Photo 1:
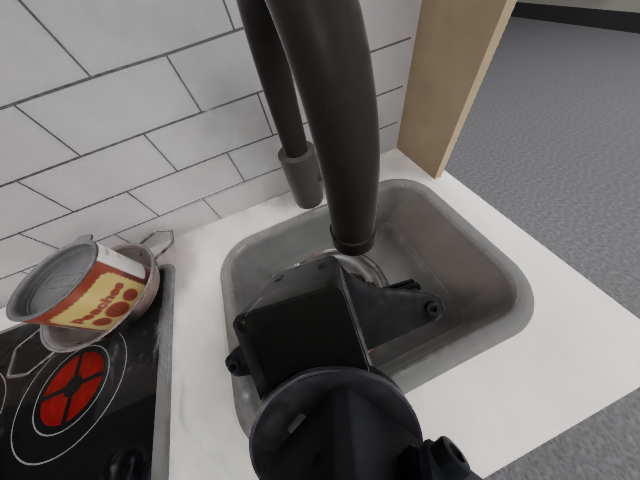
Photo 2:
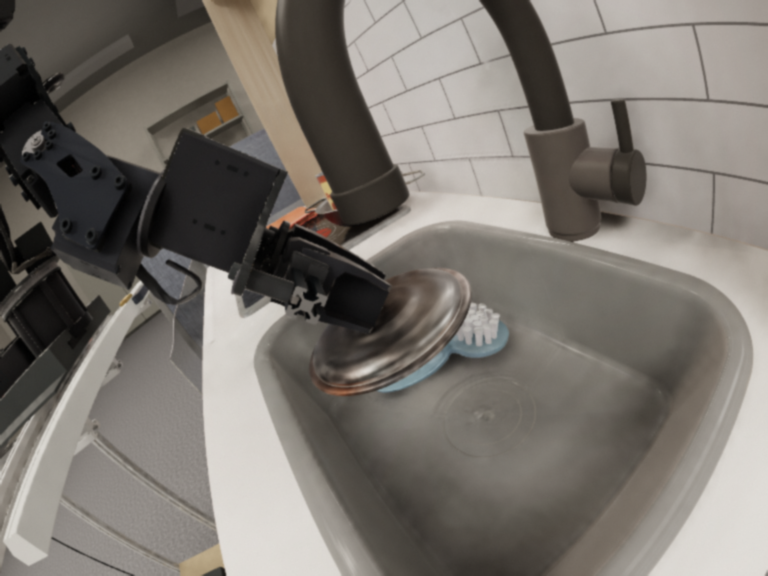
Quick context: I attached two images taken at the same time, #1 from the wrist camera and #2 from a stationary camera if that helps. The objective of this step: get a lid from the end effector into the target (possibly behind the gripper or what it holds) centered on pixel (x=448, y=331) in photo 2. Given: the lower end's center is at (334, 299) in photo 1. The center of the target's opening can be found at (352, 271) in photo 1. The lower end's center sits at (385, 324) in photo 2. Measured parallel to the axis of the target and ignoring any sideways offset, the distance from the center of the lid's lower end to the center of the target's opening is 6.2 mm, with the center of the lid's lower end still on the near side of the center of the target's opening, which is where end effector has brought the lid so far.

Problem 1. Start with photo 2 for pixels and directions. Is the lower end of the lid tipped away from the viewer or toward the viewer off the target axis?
Toward

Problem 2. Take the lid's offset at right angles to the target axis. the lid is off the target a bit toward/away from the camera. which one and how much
away, 18.1 mm

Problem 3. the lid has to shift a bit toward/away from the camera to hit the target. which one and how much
toward, 18.1 mm

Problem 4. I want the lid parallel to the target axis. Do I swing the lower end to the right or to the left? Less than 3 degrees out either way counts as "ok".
Left
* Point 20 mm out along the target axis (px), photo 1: (352, 261)
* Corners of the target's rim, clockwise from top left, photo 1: (226, 251), (404, 175), (539, 299), (256, 447)
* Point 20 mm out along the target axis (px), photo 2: (435, 298)
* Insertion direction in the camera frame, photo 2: [0.39, 0.79, 0.47]
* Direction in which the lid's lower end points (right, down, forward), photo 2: [0.49, 0.78, 0.38]
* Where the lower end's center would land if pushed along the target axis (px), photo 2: (390, 333)
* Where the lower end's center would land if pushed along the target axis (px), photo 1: (335, 301)
